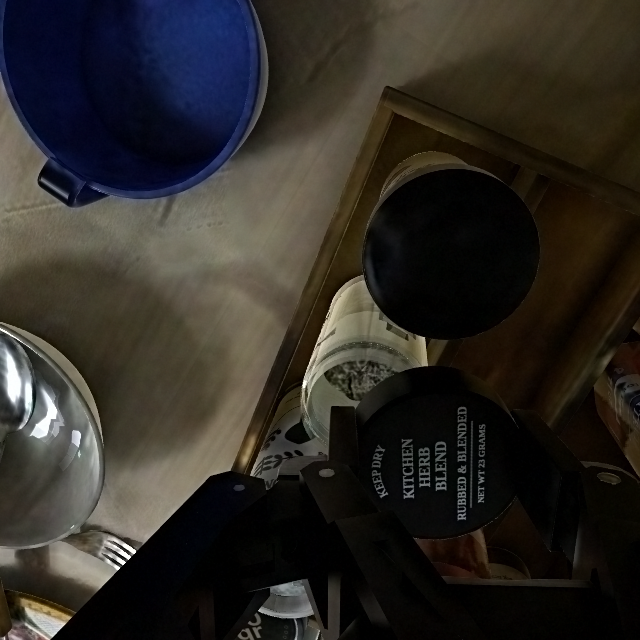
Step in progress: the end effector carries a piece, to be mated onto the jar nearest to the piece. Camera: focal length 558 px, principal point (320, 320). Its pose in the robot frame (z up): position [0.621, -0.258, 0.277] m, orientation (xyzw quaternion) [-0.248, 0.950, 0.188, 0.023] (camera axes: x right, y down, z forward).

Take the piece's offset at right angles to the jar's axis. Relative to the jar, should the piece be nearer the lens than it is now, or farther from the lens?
Farther
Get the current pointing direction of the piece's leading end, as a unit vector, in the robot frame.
[0.09, 0.08, -0.99]
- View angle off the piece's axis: 32°
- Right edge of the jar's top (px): (427, 416)
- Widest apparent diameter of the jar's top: 127 px
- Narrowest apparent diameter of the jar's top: 110 px
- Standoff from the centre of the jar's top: 24.2 mm
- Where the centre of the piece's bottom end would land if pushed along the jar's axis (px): (425, 402)
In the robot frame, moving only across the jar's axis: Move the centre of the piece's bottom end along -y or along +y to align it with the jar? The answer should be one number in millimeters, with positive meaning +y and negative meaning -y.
+15.1
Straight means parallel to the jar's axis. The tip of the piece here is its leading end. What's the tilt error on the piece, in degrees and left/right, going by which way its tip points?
7° left
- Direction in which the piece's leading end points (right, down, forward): [0.02, -0.32, 0.95]
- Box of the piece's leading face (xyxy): [347, 365, 512, 510]
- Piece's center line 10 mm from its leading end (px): (434, 460)
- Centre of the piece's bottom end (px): (429, 441)
